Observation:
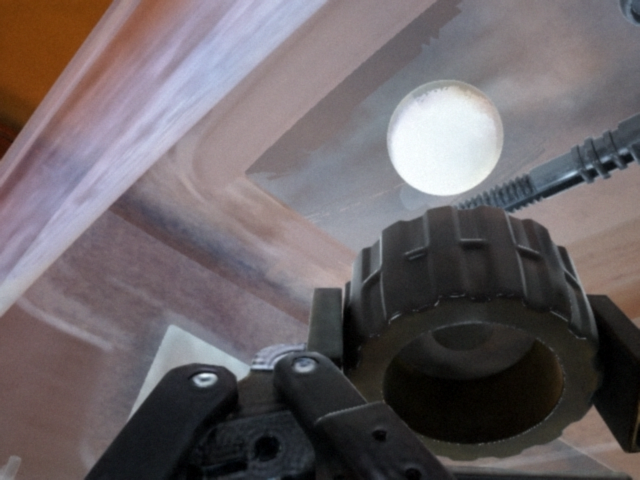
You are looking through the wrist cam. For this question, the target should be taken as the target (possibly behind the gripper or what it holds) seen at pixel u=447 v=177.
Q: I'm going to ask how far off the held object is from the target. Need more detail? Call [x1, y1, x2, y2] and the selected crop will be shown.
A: [270, 110, 620, 460]
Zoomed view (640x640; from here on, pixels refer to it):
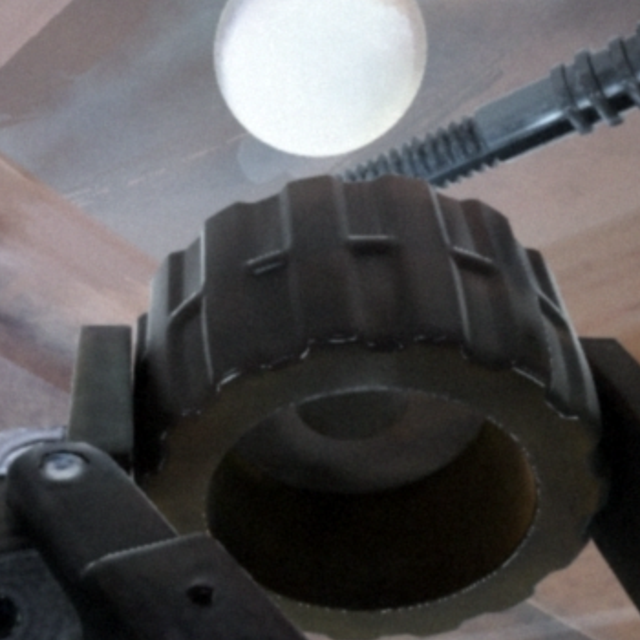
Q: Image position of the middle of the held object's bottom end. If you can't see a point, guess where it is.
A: (342, 343)
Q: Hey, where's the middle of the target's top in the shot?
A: (324, 123)
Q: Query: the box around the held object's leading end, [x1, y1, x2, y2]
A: [135, 168, 560, 484]
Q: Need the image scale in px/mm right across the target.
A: 6.2
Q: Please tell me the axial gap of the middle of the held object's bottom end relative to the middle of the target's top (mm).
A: 39.8
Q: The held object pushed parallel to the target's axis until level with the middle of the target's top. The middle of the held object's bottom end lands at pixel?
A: (327, 152)
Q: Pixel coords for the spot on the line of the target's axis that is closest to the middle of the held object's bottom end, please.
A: (339, 316)
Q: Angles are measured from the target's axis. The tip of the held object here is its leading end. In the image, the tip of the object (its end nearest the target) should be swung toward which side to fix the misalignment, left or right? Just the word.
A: right
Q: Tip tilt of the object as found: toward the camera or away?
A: As found, the tip is tilted 14° away from the camera.
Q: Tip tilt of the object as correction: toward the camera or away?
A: As correction, the tip should be tilted 14° toward the camera.
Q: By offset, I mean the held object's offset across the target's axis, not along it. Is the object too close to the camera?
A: No.
